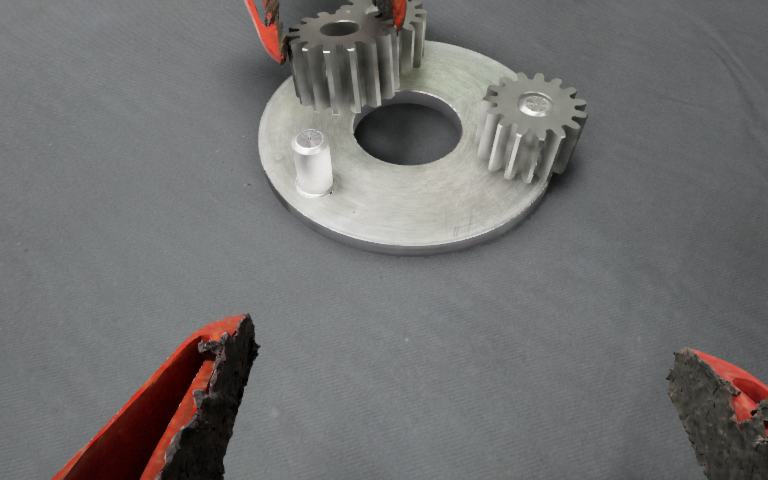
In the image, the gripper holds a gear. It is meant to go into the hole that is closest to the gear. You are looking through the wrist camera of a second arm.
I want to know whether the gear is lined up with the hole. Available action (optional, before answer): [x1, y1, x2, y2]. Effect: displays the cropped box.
[150, 0, 530, 380]
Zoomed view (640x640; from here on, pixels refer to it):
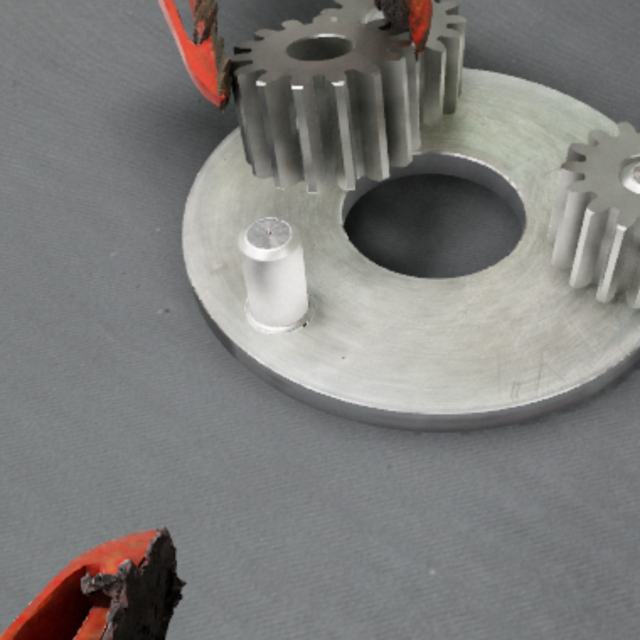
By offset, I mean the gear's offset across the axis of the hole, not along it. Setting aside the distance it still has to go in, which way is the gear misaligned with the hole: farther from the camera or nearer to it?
Nearer
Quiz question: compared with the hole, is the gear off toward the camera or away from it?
Toward it
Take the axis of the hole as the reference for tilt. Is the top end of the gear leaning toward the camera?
No
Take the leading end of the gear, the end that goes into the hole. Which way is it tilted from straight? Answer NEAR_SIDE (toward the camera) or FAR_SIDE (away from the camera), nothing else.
NEAR_SIDE
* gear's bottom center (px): (333, 150)
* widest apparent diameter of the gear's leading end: 173 px
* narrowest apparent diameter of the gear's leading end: 79 px
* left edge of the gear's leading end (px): (247, 156)
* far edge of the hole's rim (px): (430, 151)
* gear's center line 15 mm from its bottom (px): (325, 91)
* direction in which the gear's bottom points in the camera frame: [0.07, 0.74, 0.67]
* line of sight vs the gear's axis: 63.9°
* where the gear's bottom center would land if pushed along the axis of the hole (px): (338, 233)
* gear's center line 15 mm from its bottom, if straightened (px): (330, 97)
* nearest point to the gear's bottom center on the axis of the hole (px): (437, 128)
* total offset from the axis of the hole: 27.3 mm
